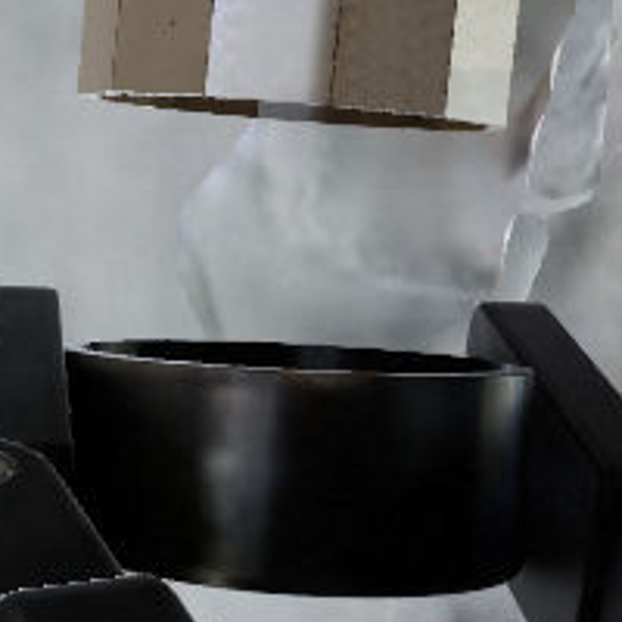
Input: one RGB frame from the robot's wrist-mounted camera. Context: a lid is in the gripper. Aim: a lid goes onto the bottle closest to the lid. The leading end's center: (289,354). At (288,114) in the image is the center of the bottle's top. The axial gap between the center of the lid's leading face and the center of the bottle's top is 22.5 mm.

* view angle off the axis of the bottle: 87°
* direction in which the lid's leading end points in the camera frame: [0.04, -1.00, 0.00]
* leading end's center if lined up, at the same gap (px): (264,358)

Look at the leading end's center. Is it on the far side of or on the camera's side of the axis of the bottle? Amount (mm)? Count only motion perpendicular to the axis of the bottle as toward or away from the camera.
Unclear from this view: somewhere between 6.0 mm to the camera's side and 16.0 mm to the far side. A closer look or another angle would help.

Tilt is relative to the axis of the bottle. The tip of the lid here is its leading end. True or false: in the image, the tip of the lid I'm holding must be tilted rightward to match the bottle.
True

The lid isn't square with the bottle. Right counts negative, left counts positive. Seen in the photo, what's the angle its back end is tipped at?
-3°
